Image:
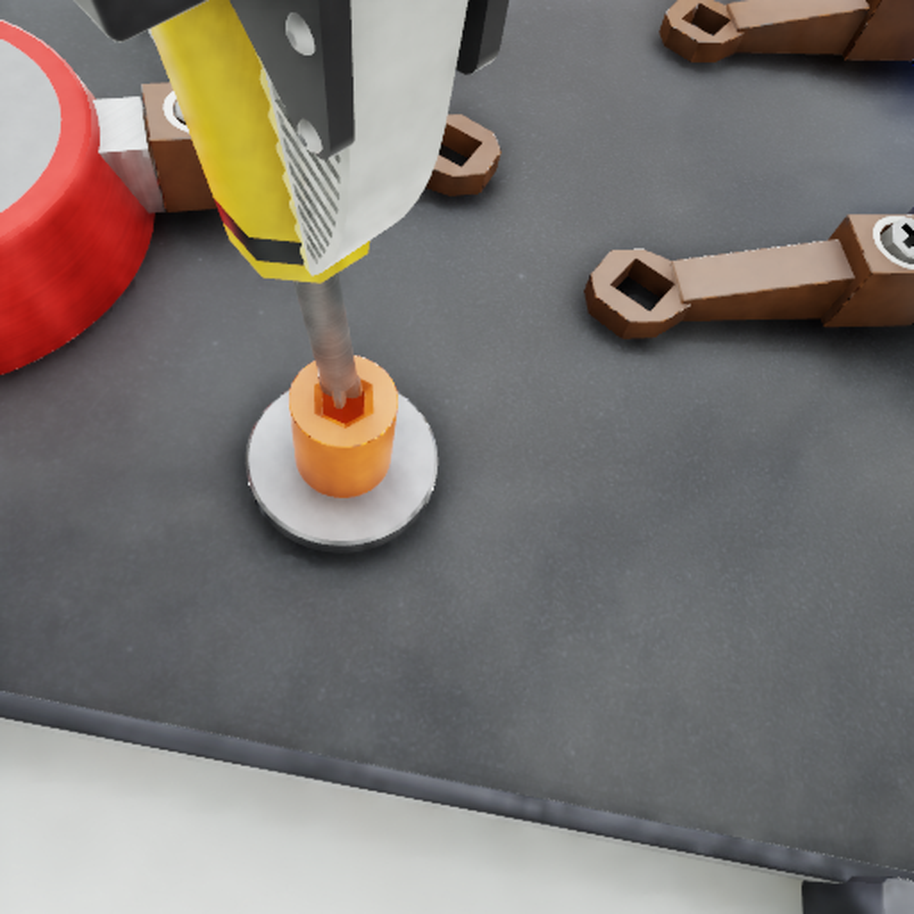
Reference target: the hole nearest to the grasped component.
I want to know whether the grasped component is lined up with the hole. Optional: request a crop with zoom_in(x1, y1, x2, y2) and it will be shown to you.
zoom_in(220, 300, 400, 480)
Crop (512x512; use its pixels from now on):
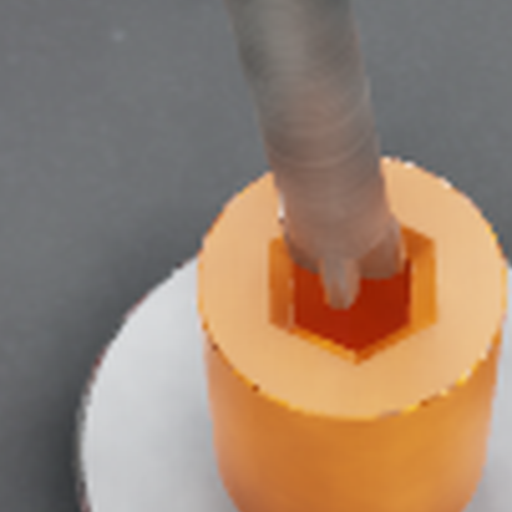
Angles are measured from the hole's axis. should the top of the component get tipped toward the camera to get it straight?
no
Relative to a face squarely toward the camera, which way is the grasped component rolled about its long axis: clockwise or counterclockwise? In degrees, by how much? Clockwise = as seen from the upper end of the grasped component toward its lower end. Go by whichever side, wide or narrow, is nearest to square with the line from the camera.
Counterclockwise, 25°
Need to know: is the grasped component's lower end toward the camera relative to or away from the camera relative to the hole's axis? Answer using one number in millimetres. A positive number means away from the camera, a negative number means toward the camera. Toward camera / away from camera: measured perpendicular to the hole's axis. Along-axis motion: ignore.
0.2
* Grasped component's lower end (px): (349,268)
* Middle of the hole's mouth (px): (353,281)
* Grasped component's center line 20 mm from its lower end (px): (324,155)
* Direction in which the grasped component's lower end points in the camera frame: [-0.04, 0.38, 0.92]
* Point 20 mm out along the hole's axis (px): (354,155)
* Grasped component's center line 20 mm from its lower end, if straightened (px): (350,140)
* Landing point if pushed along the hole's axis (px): (349,278)
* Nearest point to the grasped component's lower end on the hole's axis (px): (353,270)
